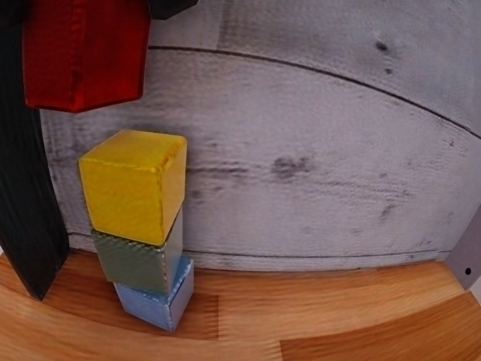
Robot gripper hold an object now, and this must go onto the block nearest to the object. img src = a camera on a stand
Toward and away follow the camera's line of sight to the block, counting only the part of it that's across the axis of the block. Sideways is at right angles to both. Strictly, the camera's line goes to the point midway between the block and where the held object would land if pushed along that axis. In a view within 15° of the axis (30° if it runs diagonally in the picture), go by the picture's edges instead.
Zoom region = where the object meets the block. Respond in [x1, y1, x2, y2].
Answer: [0, 0, 280, 280]
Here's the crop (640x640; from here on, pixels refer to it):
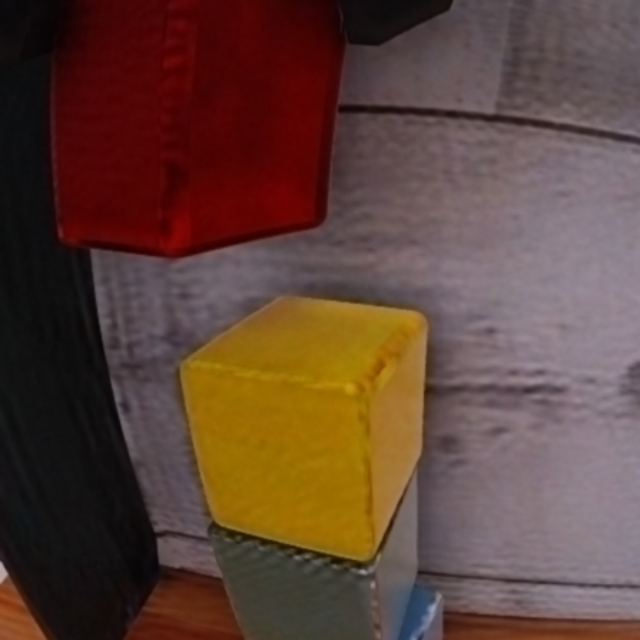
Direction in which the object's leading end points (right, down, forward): [-0.21, 0.81, 0.55]
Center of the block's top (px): (311, 330)
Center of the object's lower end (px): (199, 211)
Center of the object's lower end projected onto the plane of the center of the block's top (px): (206, 324)
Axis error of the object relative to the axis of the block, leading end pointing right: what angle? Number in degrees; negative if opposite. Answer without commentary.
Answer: -1
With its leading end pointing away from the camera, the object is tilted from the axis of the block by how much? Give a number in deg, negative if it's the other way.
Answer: 7
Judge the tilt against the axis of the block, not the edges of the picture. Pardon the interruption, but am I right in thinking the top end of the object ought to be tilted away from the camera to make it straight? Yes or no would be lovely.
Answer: Yes
